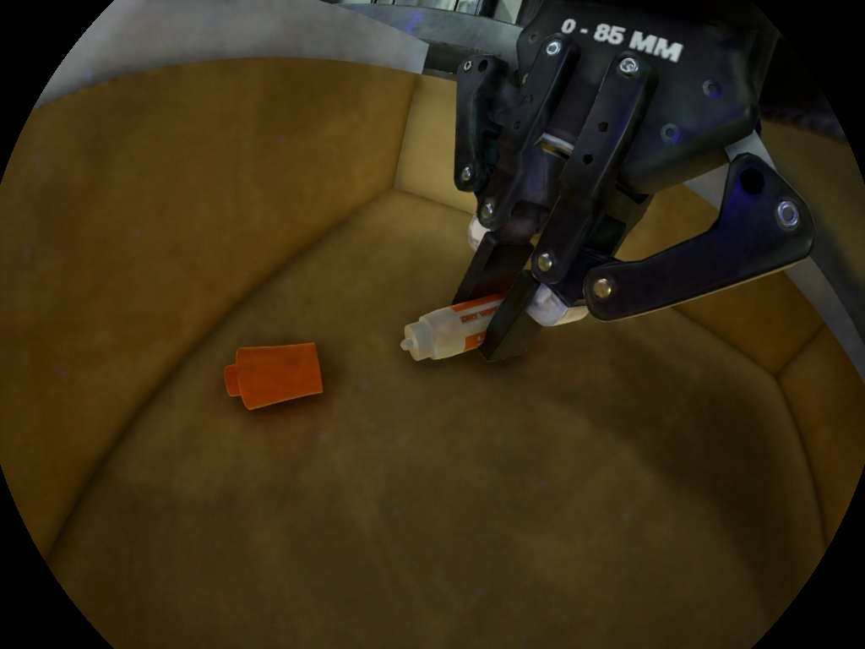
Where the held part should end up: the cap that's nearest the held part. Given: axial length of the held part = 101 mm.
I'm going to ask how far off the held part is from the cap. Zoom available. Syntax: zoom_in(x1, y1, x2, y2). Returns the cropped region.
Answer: zoom_in(280, 230, 520, 470)
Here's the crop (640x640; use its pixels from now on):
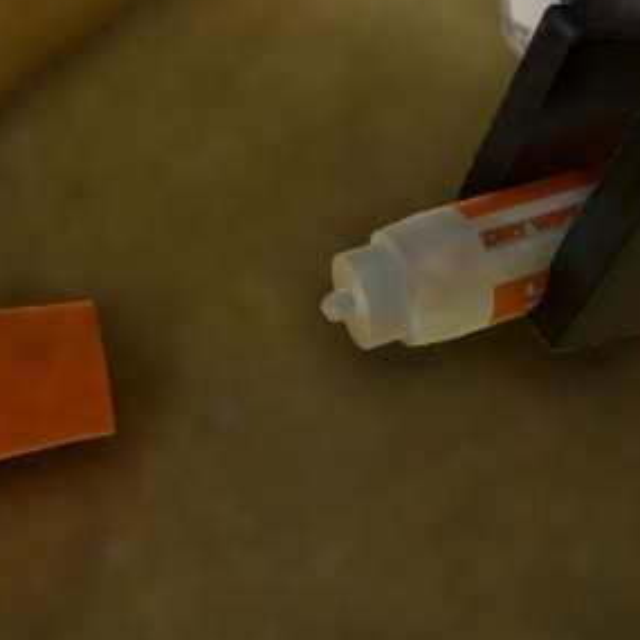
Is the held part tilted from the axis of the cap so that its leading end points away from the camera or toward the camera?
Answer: Away
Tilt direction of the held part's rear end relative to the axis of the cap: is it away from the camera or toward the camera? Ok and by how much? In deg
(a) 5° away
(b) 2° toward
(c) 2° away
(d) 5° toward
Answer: d
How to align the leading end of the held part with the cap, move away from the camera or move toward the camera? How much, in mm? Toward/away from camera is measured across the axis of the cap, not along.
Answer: Unclear from this view: probably between 5 mm toward and 12 mm away. I'd look again from closer, or from another side.
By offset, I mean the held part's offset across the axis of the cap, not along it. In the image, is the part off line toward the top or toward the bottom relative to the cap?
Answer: Toward the top
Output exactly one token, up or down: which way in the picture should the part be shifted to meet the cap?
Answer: down
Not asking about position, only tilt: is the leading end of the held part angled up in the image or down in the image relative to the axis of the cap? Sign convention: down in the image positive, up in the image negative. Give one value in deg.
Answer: +7
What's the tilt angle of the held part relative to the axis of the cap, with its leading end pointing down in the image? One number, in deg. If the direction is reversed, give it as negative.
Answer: +7
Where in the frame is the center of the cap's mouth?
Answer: [101, 367]
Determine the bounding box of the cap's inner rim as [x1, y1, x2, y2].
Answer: [91, 307, 113, 426]
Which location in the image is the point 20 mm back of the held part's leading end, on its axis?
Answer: [461, 268]
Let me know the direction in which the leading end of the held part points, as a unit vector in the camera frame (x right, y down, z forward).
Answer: [-0.90, 0.26, -0.36]
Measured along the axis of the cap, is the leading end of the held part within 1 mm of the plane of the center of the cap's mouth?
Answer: No
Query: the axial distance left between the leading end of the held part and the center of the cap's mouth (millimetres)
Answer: 29 mm
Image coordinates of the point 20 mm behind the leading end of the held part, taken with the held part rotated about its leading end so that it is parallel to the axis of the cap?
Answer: [460, 287]
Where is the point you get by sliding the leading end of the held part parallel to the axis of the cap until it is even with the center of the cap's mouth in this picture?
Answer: [97, 346]
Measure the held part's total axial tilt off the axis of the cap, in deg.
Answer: 9°
